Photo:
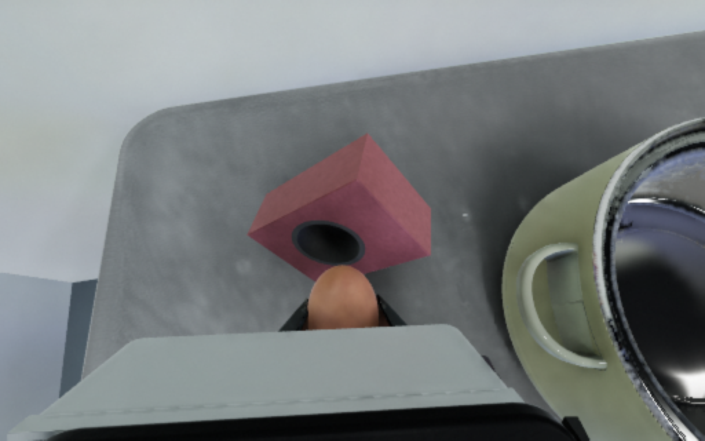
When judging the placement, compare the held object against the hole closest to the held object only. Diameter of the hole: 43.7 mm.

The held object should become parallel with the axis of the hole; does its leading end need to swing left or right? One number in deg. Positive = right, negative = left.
+14

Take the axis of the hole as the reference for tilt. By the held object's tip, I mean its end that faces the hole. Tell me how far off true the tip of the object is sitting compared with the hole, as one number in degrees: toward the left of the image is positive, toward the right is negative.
14°

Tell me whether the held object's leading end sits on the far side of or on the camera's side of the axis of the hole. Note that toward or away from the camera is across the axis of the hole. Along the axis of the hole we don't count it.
camera's side

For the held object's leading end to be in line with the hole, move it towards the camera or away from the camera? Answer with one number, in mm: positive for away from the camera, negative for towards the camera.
+3.8

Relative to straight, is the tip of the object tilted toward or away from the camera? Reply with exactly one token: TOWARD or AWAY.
TOWARD

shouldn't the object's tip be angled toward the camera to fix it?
no
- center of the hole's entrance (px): (328, 245)
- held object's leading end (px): (341, 266)
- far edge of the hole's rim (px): (324, 261)
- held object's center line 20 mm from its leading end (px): (342, 298)
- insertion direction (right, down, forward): [0.16, -0.75, 0.64]
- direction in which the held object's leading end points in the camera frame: [-0.05, -0.89, 0.46]
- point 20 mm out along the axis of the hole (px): (321, 270)
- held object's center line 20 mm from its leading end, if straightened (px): (335, 295)
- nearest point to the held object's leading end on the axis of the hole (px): (322, 265)
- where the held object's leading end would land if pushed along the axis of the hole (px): (346, 246)
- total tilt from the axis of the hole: 18°
